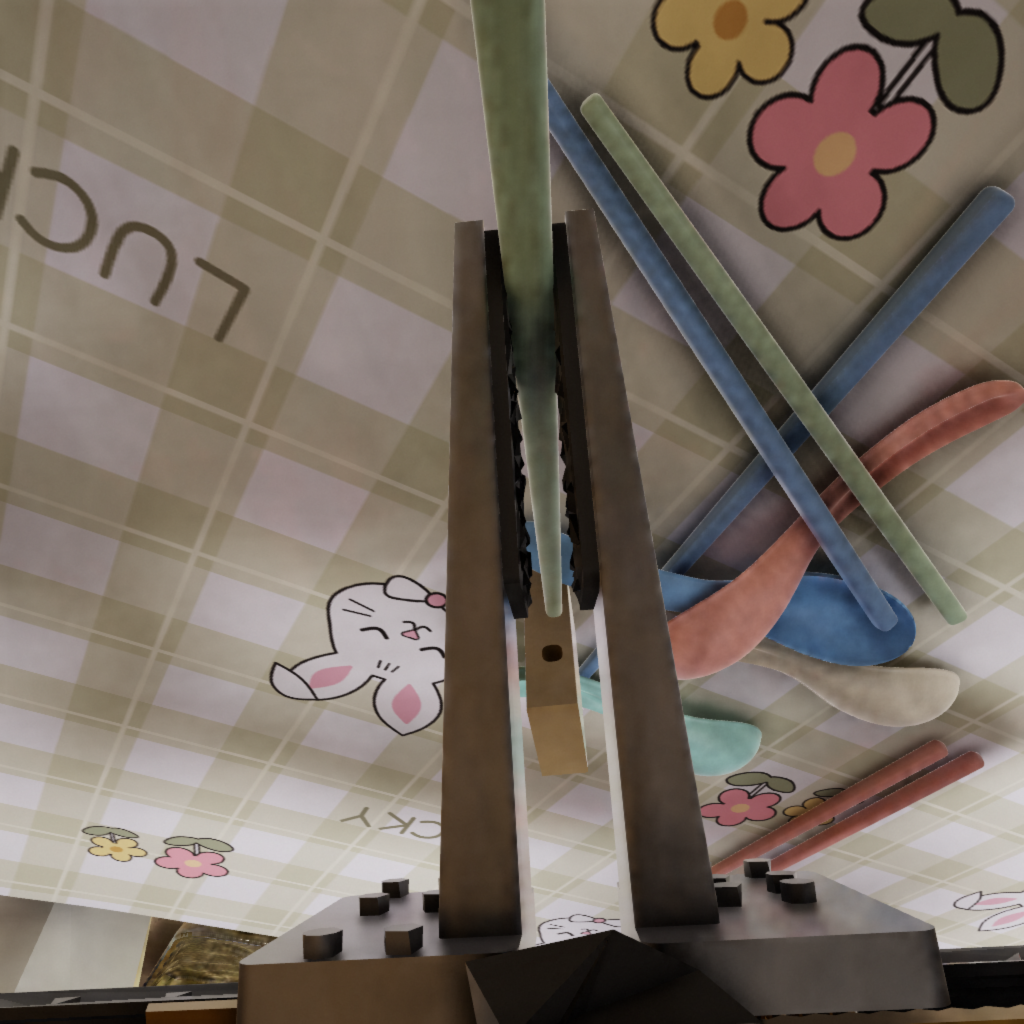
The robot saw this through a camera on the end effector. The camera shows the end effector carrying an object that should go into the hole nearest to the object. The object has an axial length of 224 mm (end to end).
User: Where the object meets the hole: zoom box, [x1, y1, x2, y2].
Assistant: [490, 510, 670, 690]
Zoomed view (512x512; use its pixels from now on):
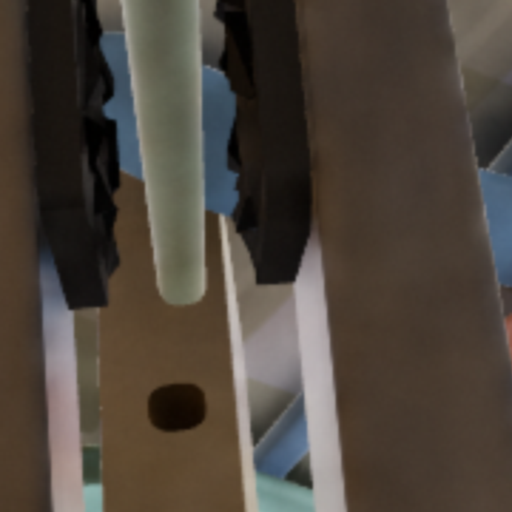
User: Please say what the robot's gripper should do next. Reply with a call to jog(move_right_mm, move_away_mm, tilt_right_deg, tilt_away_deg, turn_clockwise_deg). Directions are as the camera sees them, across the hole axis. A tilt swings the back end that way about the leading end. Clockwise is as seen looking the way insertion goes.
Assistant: jog(-2.7, -1.7, -2, 21, 0)
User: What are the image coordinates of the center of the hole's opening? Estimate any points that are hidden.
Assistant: (176, 407)
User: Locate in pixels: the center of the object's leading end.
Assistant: (181, 285)
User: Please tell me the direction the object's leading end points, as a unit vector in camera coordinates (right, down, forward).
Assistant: [0.08, 0.46, 0.88]
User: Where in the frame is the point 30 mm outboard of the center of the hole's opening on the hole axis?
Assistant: (143, 223)
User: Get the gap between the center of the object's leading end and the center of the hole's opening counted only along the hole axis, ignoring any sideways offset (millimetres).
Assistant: 17.7 mm
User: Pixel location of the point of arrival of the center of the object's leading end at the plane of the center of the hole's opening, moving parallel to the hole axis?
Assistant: (199, 390)
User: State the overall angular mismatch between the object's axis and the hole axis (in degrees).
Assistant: 21°
